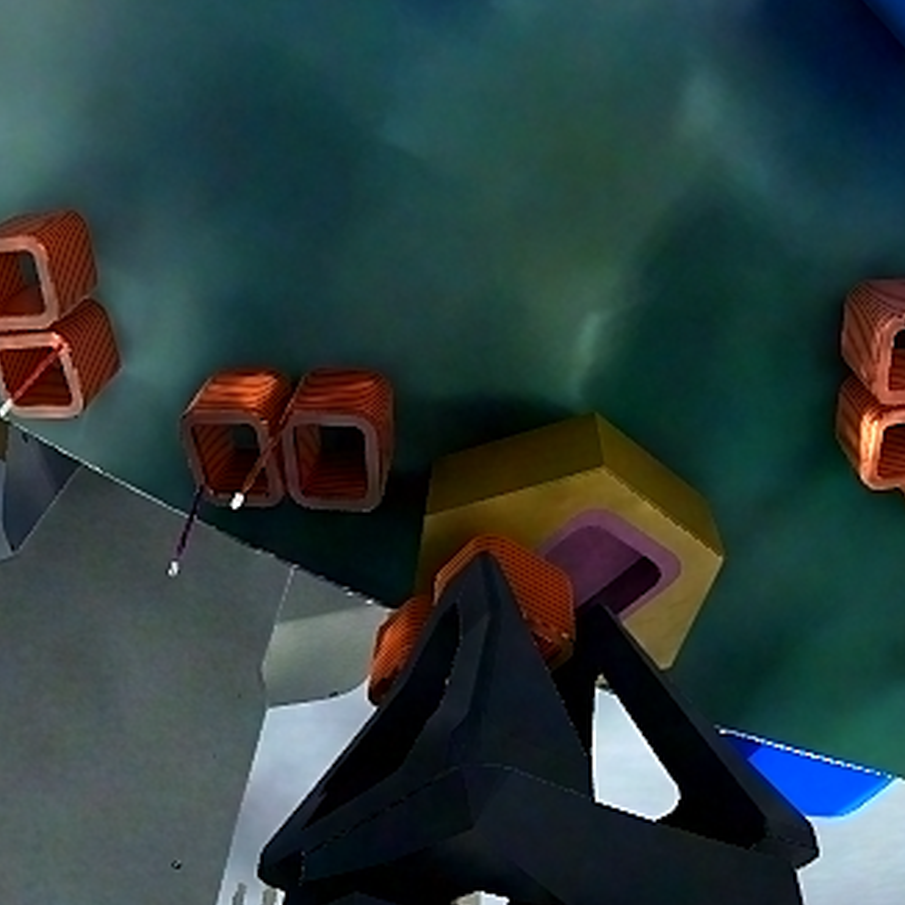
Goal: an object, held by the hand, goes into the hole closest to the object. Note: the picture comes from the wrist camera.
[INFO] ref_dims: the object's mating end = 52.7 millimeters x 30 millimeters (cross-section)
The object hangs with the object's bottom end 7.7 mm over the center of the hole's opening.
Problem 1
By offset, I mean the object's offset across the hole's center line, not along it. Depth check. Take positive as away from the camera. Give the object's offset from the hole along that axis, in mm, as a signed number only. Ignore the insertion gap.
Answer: -5.3
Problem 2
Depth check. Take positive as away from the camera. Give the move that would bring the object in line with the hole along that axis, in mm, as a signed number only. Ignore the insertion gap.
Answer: +5.3
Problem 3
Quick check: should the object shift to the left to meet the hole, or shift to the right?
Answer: It should shift to the right.
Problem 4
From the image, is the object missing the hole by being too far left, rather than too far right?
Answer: Yes
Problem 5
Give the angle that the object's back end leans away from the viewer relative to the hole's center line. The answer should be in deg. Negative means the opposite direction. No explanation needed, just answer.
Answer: 0
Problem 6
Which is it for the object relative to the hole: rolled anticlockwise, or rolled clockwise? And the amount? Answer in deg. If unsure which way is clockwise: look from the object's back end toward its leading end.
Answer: 1° anticlockwise
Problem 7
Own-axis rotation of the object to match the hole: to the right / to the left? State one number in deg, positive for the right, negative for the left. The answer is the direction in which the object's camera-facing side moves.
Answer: 1
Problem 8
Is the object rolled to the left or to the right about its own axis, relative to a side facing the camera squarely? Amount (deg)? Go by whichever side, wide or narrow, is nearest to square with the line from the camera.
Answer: 36° right
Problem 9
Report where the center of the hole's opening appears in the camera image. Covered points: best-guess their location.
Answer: [561, 603]
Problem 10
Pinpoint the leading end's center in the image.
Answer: [470, 610]
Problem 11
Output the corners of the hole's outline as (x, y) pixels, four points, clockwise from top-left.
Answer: [456, 627], [589, 517], [671, 574], [537, 672]
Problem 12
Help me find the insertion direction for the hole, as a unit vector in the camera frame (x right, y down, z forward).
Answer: [0.01, -0.51, 0.86]
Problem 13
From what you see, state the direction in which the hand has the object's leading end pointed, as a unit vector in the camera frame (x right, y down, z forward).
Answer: [0.00, -0.52, 0.86]
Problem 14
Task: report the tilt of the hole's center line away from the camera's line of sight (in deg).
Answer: 46
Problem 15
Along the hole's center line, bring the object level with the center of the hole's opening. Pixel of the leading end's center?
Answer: [471, 590]
